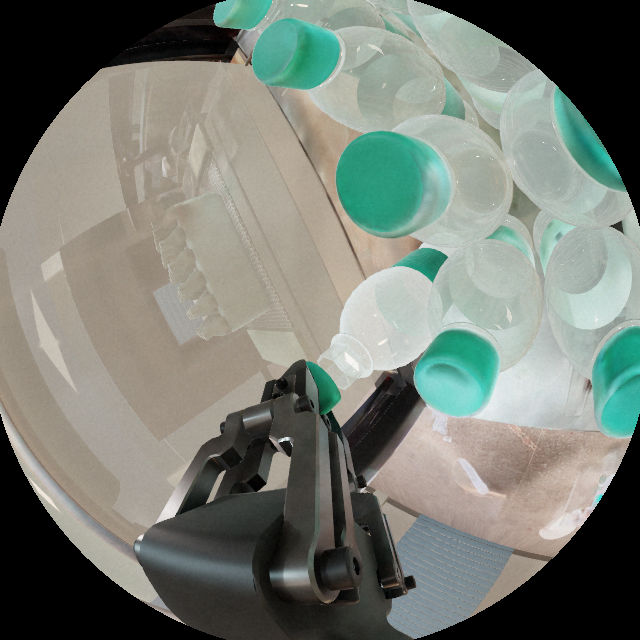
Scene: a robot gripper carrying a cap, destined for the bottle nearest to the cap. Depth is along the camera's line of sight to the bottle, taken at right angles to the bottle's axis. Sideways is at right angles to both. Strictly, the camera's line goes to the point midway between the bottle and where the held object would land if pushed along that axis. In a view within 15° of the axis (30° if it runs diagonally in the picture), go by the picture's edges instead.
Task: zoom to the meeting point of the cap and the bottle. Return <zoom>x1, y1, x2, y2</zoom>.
<zoom>280, 310, 380, 410</zoom>
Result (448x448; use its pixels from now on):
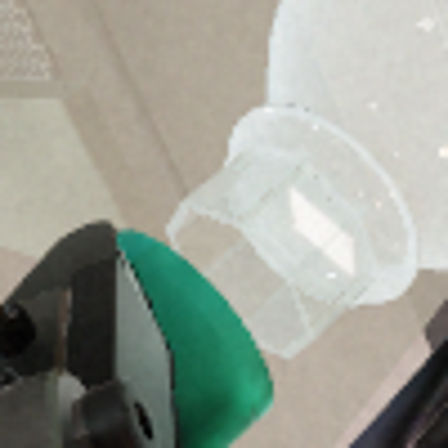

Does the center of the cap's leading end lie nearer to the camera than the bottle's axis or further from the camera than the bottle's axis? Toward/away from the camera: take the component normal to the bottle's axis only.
Further

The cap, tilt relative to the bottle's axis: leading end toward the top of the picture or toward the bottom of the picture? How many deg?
1° down

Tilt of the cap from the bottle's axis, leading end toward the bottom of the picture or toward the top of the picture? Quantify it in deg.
1° down

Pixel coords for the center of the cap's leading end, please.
(189, 323)

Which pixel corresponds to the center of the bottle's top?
(237, 282)

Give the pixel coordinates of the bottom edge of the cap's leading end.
(266, 411)

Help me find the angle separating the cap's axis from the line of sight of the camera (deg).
70

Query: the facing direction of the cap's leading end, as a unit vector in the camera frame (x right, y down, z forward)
[0.72, -0.49, 0.49]

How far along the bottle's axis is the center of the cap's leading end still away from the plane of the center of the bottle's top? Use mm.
5.5 mm

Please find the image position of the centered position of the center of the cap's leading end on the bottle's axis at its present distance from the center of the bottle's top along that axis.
(207, 309)

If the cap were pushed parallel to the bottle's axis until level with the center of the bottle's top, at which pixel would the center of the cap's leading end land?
(218, 298)

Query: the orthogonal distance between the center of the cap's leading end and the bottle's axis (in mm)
7.4
